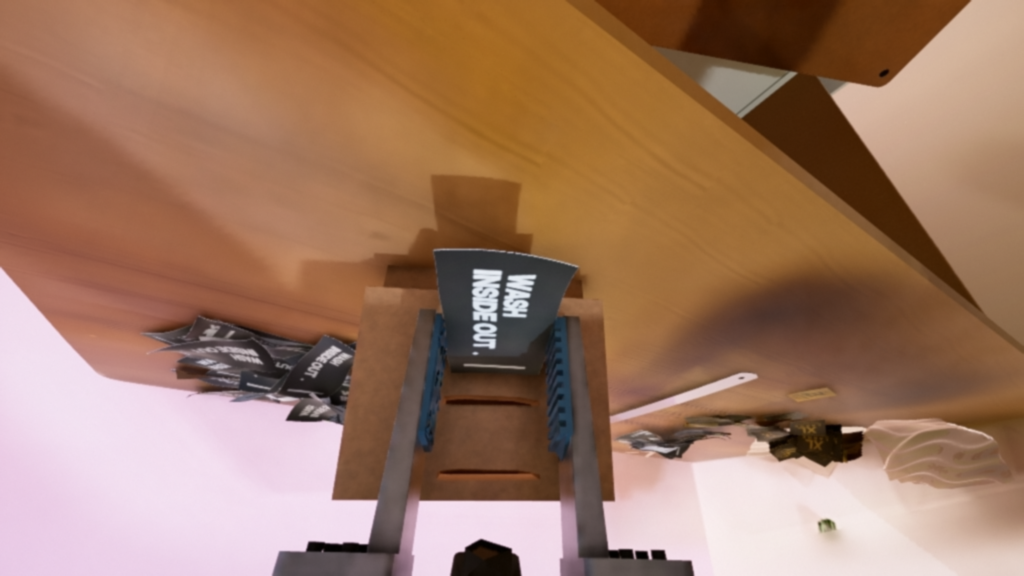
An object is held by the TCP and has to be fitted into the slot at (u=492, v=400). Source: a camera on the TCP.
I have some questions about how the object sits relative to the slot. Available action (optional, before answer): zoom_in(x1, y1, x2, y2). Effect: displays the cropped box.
zoom_in(380, 210, 590, 420)
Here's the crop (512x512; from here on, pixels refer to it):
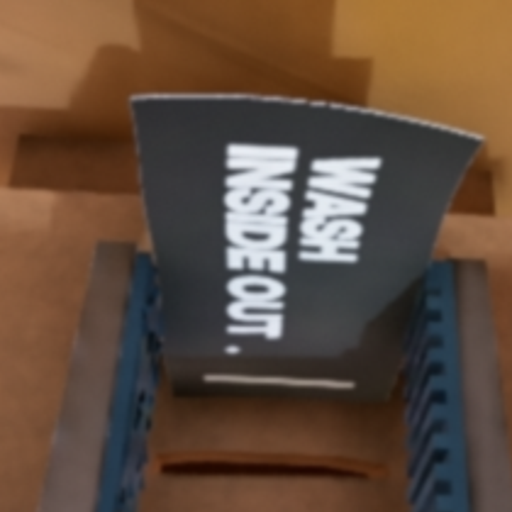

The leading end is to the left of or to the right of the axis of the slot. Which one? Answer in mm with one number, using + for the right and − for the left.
1

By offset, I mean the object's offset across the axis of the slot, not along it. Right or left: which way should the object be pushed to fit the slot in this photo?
It should be pushed to the left.

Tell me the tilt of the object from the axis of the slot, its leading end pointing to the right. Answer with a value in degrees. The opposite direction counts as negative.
2

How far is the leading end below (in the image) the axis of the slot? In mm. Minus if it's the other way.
-12

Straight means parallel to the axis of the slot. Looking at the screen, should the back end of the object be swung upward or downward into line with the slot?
downward

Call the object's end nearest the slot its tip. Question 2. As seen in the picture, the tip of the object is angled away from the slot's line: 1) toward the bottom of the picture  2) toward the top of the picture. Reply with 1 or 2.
1
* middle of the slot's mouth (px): (273, 463)
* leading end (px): (280, 398)
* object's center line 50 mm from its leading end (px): (291, 268)
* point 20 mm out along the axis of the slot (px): (281, 454)

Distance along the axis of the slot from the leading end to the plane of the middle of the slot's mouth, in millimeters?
Can't tell exactly from nearly end-on: about 0 to 9 mm. A look from the side would settle it.
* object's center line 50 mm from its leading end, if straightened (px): (306, 349)
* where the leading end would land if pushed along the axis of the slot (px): (279, 400)
